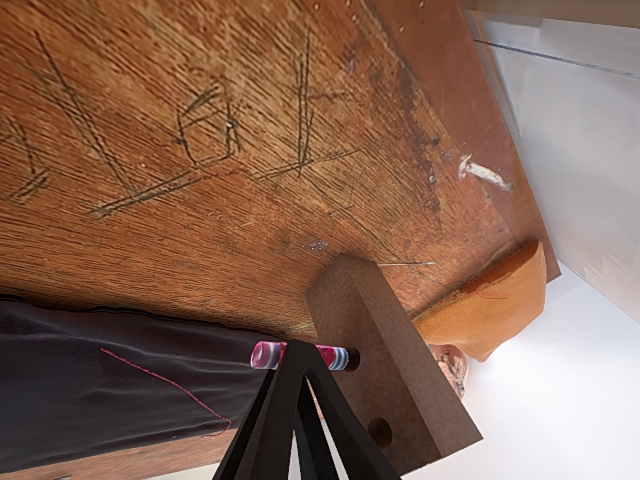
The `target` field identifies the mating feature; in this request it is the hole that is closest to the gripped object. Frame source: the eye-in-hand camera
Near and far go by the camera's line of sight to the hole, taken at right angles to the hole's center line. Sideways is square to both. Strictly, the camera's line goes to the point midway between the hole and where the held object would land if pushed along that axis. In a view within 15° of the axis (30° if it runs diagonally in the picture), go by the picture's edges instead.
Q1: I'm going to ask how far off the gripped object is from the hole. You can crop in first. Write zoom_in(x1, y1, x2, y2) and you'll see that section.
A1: zoom_in(250, 300, 390, 440)
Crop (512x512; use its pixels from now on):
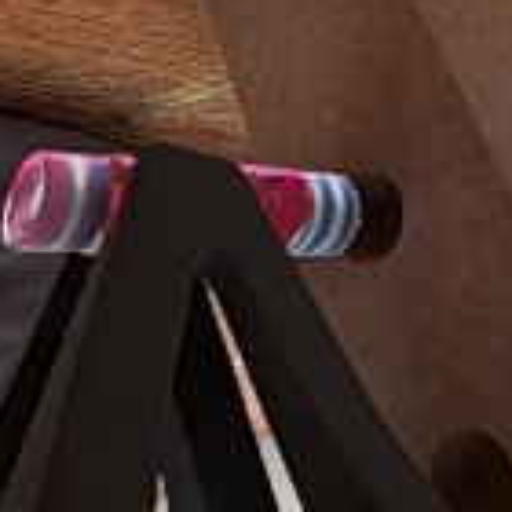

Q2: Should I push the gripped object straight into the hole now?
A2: Not yet. Tilt the gripped object's back end 3° down in the image, pivoting on its leading end. Shift the gripped object 1 mm down in the image and 4 mm toward the camera. Then slide it straight in.
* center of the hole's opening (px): (367, 216)
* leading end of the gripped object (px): (334, 214)
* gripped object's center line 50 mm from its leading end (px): (22, 200)
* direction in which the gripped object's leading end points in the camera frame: [0.81, 0.27, 0.52]
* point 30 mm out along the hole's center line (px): (203, 223)
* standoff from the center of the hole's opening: 3 mm
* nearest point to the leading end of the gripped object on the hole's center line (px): (351, 217)
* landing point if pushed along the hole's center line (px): (350, 213)
